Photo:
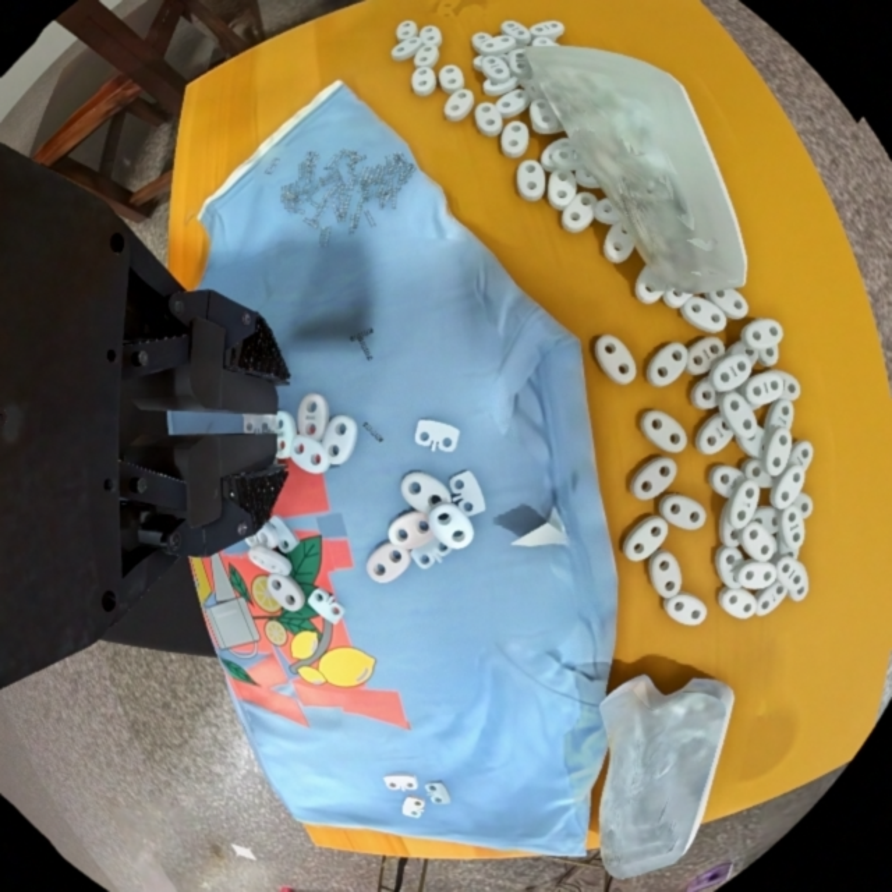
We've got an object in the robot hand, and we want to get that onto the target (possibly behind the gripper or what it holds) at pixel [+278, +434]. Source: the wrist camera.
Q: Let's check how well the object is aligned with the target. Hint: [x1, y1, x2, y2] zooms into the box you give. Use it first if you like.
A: [190, 370, 330, 510]
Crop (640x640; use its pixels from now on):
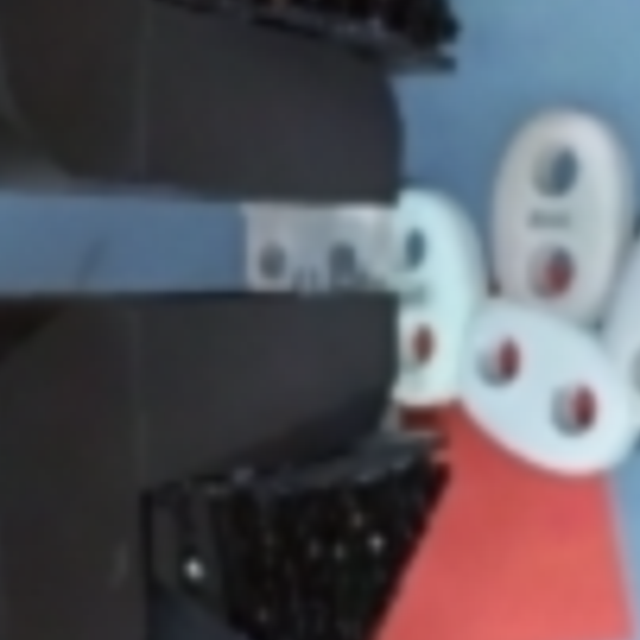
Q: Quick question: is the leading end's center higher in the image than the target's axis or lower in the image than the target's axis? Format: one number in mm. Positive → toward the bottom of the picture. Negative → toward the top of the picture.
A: -4.3
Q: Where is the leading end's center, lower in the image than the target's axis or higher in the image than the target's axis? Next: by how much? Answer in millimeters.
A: Higher, 4.3 mm
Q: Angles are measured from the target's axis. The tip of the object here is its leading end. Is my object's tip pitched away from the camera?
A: No.
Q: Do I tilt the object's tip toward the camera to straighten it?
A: No.
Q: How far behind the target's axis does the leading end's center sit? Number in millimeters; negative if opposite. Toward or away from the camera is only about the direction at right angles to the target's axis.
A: 8.7
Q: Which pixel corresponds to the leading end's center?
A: [327, 251]
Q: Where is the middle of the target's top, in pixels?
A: [406, 296]
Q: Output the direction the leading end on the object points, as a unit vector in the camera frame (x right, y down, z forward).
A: [0.31, -0.03, 0.95]
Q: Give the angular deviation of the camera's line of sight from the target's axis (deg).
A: 32°
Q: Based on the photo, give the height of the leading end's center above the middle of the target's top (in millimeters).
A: 2.7 mm
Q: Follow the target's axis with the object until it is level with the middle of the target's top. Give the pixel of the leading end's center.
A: [341, 252]
